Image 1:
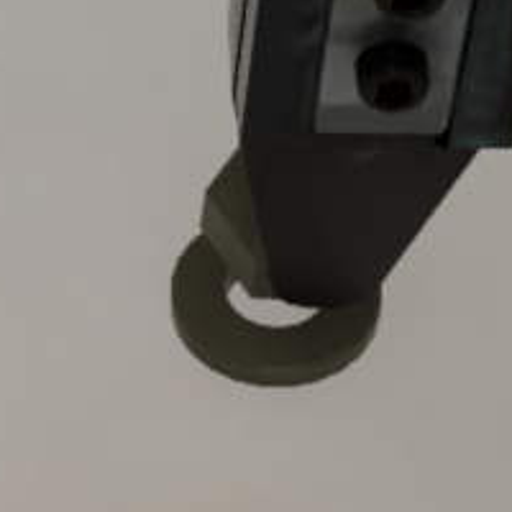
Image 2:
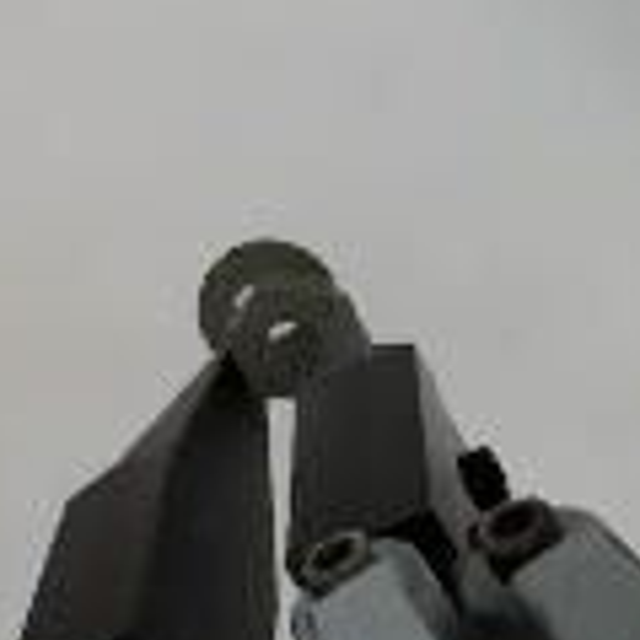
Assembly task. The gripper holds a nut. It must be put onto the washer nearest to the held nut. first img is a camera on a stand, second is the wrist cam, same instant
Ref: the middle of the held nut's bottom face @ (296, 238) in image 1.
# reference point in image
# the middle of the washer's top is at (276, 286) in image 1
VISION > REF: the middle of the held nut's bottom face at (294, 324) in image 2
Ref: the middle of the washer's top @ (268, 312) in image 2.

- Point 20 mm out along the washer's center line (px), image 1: (282, 125)
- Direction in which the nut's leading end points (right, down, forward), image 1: [-0.12, 0.58, 0.81]
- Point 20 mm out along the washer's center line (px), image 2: (261, 382)
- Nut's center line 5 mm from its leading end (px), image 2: (292, 344)
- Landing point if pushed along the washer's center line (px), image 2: (294, 315)
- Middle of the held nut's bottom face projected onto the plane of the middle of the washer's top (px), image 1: (295, 261)

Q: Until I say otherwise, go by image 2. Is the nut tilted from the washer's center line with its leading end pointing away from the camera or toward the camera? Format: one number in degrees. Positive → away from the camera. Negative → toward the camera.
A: -5.6

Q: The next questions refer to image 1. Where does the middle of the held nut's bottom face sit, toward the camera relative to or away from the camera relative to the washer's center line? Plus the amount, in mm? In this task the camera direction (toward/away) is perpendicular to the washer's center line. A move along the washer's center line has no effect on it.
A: Away, 2.8 mm

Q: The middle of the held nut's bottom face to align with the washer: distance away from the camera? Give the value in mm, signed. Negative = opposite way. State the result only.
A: -2.8
